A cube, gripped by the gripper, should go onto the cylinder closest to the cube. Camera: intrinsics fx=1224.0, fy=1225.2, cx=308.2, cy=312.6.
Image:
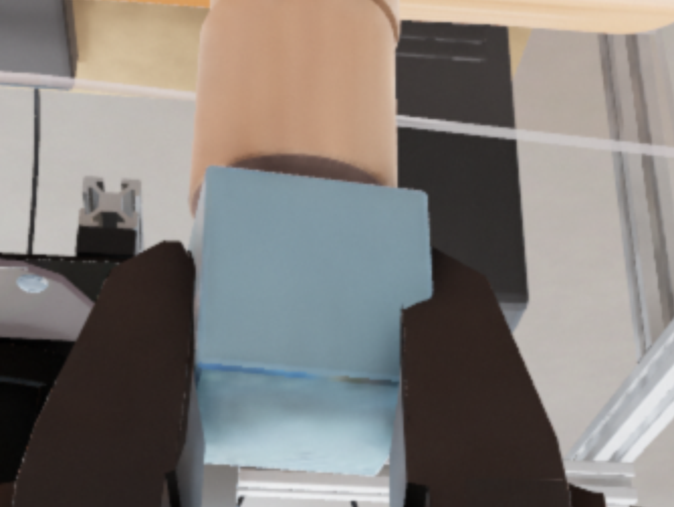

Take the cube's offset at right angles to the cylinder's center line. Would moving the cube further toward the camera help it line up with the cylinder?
Yes
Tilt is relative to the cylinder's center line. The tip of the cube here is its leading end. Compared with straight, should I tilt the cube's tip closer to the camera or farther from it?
Closer to the camera.
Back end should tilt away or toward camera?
away
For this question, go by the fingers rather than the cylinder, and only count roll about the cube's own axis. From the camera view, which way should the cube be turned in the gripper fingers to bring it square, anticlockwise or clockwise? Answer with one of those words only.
anticlockwise
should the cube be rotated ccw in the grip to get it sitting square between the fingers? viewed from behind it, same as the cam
yes
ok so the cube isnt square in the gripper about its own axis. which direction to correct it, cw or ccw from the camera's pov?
ccw
